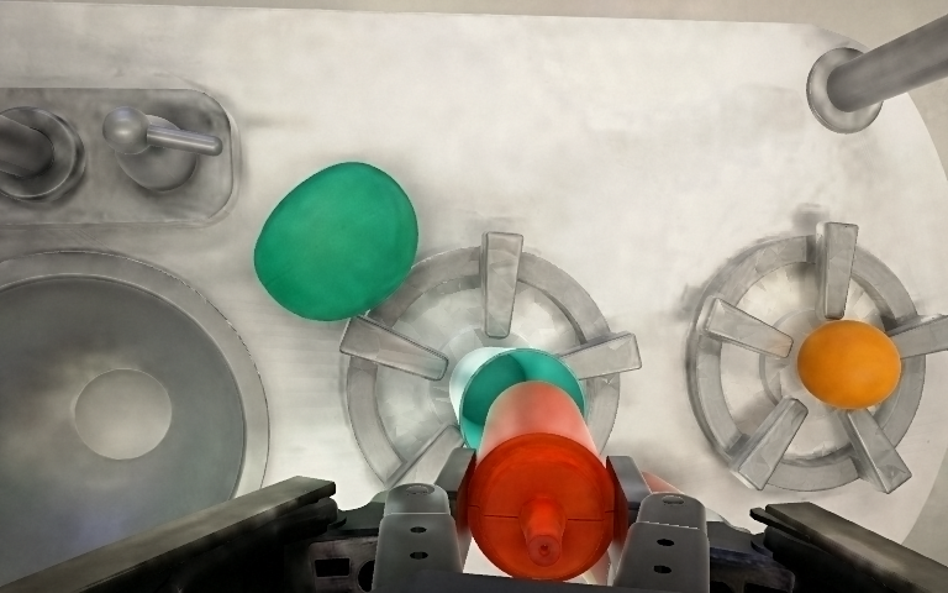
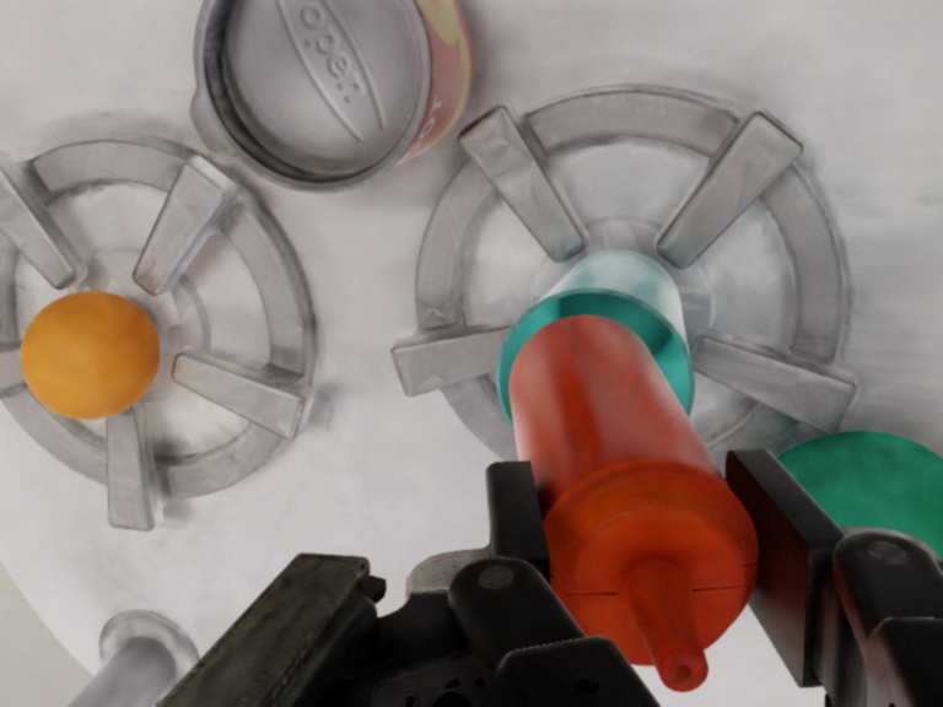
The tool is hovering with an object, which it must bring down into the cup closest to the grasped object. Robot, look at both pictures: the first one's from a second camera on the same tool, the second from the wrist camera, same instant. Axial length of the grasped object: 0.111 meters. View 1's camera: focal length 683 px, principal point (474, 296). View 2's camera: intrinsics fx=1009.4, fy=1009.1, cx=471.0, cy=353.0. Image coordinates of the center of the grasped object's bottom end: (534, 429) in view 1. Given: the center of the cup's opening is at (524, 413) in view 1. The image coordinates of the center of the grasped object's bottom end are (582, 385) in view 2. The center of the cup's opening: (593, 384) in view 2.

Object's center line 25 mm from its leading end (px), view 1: (535, 446)
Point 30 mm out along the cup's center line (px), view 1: (546, 430)
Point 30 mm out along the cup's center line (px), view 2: (577, 431)
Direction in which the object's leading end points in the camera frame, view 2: [-0.01, -0.30, 0.95]
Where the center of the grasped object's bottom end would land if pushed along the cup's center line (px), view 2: (587, 370)
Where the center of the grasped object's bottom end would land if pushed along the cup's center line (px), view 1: (527, 423)
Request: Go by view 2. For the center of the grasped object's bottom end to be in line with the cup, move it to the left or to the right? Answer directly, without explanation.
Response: Right
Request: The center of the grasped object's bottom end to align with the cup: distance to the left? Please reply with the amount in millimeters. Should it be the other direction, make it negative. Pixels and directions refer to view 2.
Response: -2.3
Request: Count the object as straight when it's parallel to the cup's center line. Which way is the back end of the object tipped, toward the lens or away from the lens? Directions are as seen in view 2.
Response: Toward the lens
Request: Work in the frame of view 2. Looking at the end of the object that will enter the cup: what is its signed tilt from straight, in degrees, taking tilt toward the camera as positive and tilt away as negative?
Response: -5.1°
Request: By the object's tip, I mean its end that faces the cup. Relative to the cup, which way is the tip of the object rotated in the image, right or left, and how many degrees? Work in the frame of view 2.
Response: Left, 12.6 degrees
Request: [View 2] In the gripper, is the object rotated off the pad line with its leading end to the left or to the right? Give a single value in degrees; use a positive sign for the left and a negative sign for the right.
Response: -1.6
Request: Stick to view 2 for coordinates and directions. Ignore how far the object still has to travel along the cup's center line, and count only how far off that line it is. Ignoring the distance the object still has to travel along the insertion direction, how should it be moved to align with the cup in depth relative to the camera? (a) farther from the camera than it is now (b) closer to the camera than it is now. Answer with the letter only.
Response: a
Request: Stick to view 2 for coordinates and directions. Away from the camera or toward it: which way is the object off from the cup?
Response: toward
